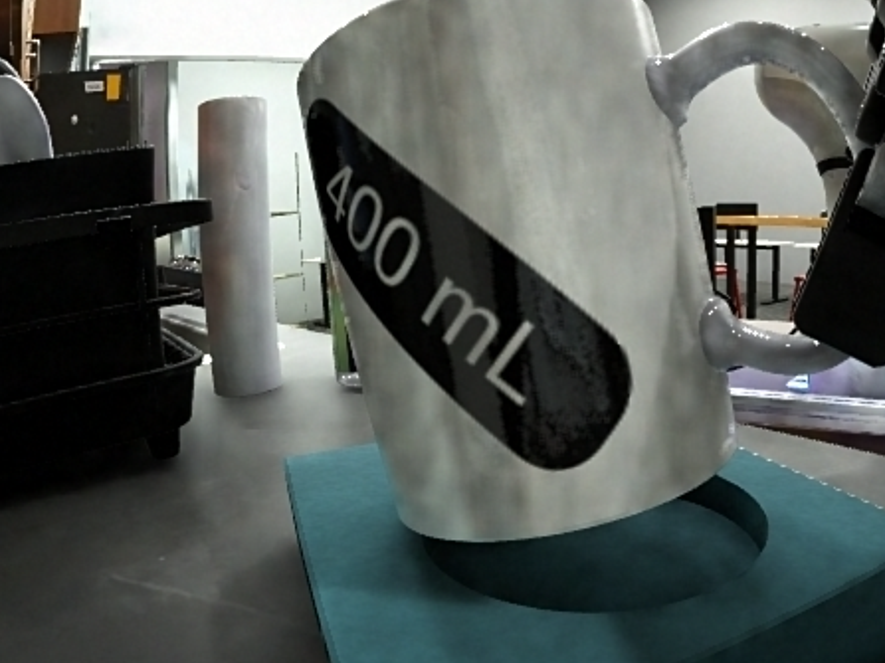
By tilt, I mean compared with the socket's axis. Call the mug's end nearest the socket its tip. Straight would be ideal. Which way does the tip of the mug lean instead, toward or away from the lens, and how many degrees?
Toward the lens, 5°
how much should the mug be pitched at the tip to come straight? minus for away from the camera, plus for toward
-5°
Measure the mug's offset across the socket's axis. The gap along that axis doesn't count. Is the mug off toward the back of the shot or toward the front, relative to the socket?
Toward the back
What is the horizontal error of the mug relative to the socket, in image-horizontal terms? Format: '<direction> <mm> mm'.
left 7 mm
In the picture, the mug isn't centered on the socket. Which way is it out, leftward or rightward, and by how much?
Leftward, 7 mm
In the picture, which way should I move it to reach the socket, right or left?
right
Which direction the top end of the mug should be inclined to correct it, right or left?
It should be inclined to the right.
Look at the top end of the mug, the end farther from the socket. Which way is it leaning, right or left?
Left
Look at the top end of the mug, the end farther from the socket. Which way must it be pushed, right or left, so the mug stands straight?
Right
